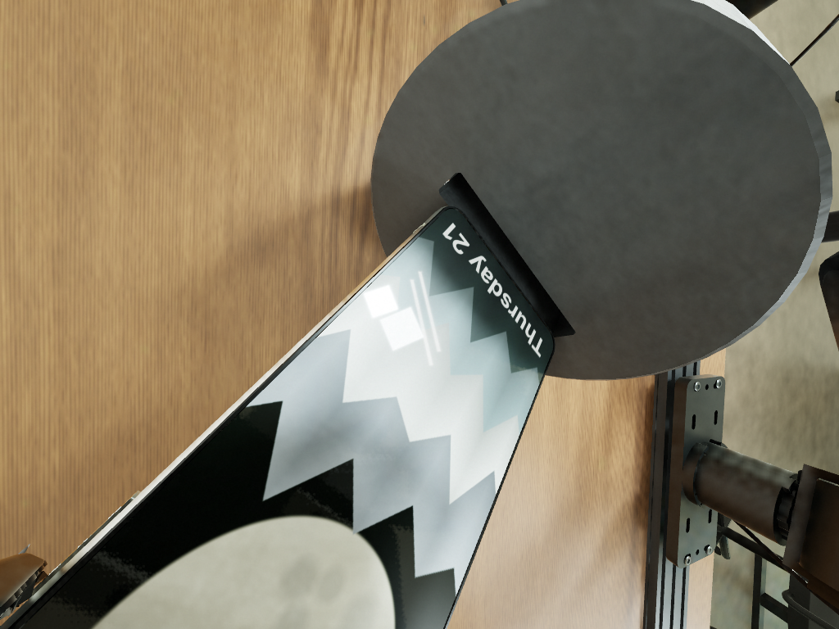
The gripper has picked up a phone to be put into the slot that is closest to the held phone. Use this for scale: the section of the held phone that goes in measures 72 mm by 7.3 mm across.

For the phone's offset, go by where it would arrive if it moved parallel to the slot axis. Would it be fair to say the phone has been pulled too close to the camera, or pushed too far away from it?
pushed
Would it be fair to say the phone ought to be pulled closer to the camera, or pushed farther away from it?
pulled
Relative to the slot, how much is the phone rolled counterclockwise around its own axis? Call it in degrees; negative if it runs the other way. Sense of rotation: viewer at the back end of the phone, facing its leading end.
-0.9
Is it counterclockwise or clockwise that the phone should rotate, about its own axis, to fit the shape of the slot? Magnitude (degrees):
0.9° counterclockwise
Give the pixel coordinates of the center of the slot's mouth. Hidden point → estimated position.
(510, 266)
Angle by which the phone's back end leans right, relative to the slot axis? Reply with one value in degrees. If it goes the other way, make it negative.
-0.1
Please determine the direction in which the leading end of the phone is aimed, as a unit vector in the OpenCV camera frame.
[0.54, -0.68, 0.50]
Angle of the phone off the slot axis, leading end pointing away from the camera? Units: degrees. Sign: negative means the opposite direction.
-0.8
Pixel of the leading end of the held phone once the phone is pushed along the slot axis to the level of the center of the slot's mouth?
(506, 274)
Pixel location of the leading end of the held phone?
(504, 277)
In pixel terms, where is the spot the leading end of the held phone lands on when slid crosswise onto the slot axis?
(508, 269)
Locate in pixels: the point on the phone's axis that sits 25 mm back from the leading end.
(476, 322)
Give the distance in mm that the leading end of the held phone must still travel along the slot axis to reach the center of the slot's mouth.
2.4 mm
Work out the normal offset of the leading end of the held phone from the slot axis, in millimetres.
4.4
